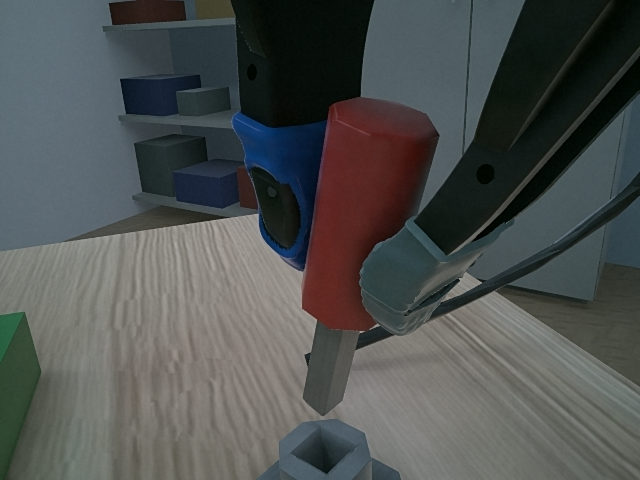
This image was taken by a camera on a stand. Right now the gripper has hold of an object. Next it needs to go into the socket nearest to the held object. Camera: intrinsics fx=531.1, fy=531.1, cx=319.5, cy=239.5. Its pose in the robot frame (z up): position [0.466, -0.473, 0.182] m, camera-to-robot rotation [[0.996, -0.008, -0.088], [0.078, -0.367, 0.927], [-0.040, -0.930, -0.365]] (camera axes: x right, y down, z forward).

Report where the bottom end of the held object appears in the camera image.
(321, 403)

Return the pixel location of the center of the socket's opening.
(323, 449)

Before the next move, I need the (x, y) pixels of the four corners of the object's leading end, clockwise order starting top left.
(302, 402), (320, 388), (340, 404), (322, 420)

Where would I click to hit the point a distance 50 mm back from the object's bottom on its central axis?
(356, 244)

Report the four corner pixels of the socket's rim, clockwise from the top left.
(292, 453), (320, 427), (355, 446), (327, 474)

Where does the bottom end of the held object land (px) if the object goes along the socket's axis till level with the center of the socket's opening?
(323, 449)

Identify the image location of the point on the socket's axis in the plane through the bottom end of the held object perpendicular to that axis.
(321, 404)

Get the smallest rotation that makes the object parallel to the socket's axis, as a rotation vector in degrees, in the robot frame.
[-11, -11, 0]

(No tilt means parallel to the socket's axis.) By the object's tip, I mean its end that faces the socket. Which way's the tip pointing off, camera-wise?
Away from the camera.

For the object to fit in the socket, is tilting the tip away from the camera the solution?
No

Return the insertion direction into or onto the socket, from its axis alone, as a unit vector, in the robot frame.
[0.00, 0.00, -1.00]

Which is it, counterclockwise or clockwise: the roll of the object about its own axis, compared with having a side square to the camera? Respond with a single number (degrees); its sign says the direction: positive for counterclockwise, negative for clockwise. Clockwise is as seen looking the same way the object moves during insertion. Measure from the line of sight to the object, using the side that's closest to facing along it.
-32

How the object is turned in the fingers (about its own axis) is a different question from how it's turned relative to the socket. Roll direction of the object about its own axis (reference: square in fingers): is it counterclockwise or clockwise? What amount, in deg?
clockwise, 1 degree

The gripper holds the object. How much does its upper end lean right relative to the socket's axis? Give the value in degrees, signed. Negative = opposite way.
+10
